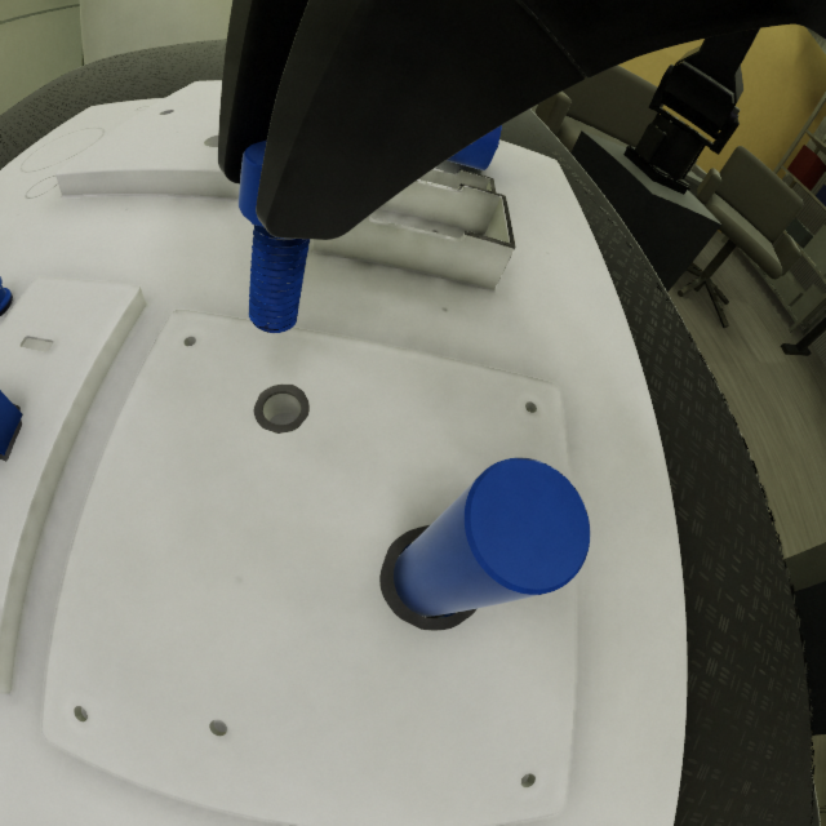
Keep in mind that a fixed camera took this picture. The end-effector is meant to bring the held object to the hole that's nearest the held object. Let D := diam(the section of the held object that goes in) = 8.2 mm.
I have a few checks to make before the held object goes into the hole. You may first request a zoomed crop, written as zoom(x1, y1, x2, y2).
zoom(110, 220, 360, 470)
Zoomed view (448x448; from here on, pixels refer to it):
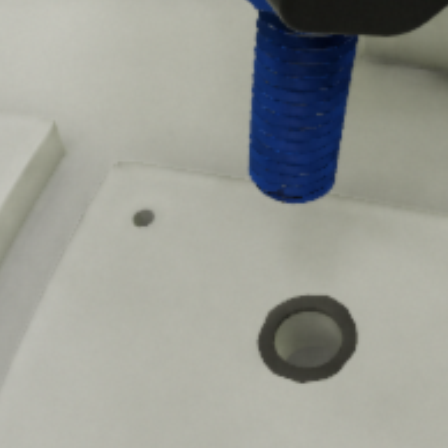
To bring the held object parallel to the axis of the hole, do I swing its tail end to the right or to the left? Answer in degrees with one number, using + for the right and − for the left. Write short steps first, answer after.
Bottom at (291, 173)
10 mm back along its center line: (300, 86)
If it were straight, that would be at (287, 91)
The difference has a component of 13.8 px to the right
At about 11.9 px/mm, that's 13.8 / 11.9 = 1.2 mm
Its tail end leans asin(1.2 / 10) = 7° that way, so its bottom points to the left
Answer: -7
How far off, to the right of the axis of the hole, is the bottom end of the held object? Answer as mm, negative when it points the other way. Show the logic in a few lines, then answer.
Bottom at (291, 173), hole at (307, 336)
Gap along the axis ≈ 29.5 mm
Pushed straight in, it lands at (307, 336)
Its miss has a component of 0.7 px to the left
Scale that way ≈ 7.84 px/mm
Offset = 0.7 / 7.84 = 0.1 mm
Answer: -0.1
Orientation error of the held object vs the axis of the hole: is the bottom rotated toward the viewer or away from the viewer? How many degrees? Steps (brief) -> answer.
If it were straight, the held object would be seen about 44° from end-on
It's seen about 47° from end-on
Its tail end leans 47 - 44 = 3° away from the viewer, so its bottom points toward the viewer
Answer: Toward, 3°
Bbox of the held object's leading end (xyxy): [248, 144, 335, 204]
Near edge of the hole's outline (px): (311, 367)
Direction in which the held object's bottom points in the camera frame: [-0.31, 0.56, 0.77]
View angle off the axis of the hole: 31°
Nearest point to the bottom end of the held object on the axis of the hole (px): (292, 173)
